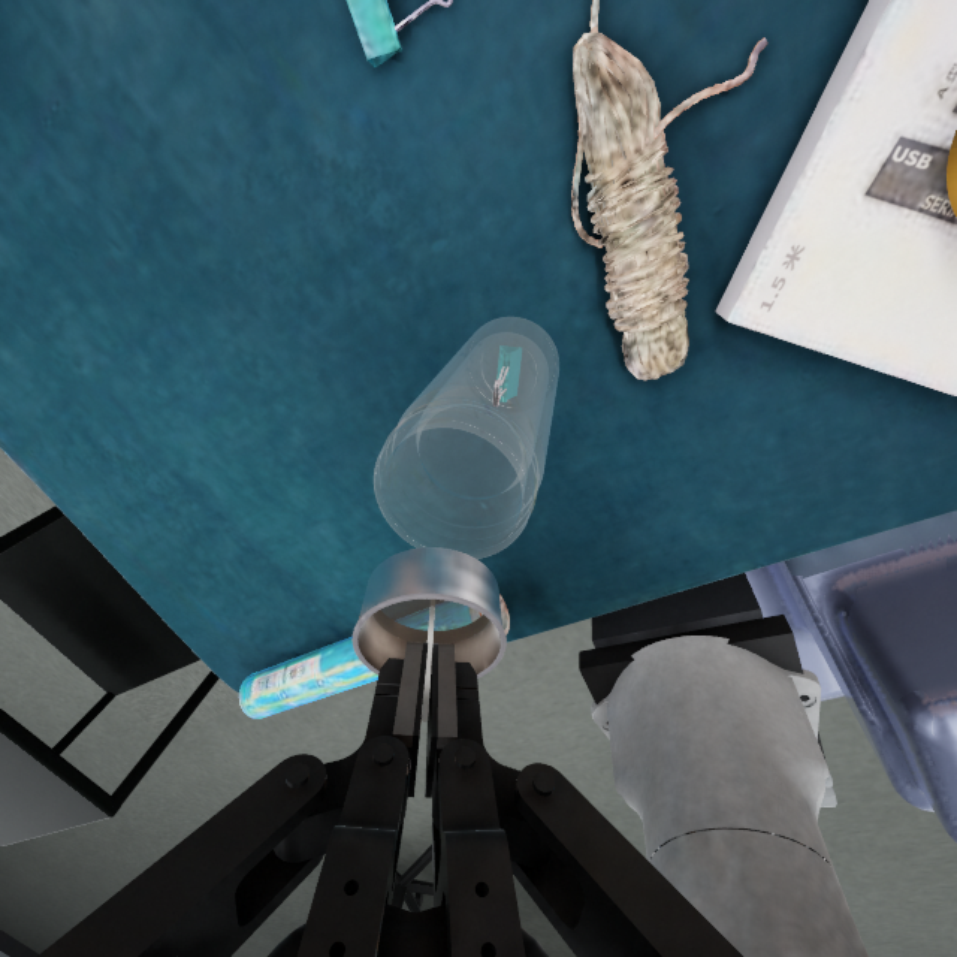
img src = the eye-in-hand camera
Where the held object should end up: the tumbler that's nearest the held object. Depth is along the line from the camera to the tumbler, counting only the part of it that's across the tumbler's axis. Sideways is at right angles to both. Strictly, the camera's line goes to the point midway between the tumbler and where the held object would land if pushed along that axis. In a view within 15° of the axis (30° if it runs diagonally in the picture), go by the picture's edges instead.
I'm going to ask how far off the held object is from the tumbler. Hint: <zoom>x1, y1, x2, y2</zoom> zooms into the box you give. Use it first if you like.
<zoom>270, 350, 700, 780</zoom>
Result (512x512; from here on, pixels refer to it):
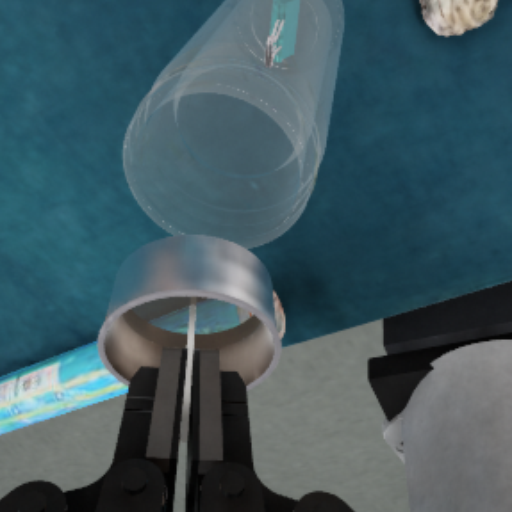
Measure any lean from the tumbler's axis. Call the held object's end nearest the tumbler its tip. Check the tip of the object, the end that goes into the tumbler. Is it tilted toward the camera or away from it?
Toward the camera
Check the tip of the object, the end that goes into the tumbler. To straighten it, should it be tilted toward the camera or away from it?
Away from it
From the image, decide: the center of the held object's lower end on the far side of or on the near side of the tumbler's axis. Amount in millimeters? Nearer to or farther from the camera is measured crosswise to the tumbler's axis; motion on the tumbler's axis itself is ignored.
far side, 26.6 mm
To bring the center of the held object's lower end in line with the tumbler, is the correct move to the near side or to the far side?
near side
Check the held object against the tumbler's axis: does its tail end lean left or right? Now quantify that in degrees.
right, 14 degrees
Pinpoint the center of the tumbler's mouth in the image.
(214, 173)
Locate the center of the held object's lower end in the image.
(194, 290)
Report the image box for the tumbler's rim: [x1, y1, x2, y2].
[132, 93, 300, 243]
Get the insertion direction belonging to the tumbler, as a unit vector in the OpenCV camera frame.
[0.18, -0.46, 0.87]
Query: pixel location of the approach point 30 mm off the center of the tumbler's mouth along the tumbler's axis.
(189, 226)
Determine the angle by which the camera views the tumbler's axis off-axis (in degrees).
33 degrees
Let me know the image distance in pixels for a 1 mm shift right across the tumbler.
3.2
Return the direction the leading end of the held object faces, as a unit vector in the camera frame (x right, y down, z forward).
[-0.02, -0.60, 0.80]
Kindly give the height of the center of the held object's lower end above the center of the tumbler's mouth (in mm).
23.8 mm
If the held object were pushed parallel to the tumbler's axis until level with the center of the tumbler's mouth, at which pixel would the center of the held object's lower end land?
(212, 244)
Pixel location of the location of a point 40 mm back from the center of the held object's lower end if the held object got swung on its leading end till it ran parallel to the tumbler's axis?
(152, 396)
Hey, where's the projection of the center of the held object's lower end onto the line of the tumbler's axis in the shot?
(195, 214)
